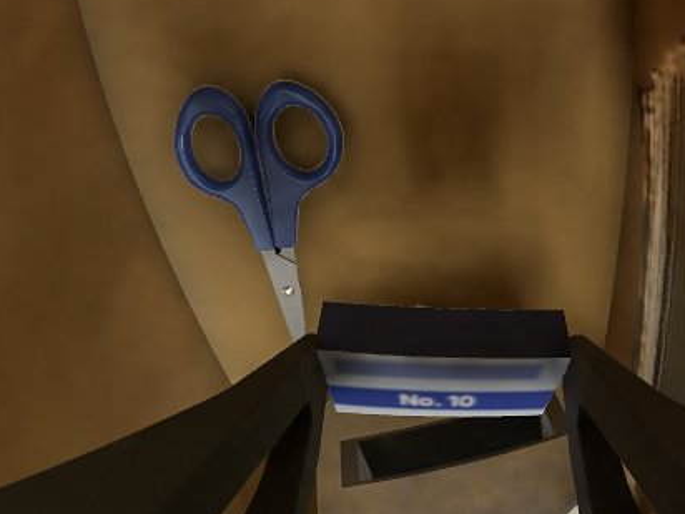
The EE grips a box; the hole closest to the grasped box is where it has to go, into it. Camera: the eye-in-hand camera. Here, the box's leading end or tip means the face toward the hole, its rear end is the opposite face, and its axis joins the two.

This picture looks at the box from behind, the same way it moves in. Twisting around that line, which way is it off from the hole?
Clockwise.

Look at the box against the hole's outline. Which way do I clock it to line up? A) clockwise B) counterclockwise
B

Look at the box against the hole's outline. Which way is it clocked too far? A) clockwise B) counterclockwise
A

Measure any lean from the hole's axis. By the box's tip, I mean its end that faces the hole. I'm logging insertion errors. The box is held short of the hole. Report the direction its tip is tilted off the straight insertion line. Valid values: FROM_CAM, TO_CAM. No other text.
FROM_CAM

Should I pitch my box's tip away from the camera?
No.

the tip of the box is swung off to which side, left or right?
left

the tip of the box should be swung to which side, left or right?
right

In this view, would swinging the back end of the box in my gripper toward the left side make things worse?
No
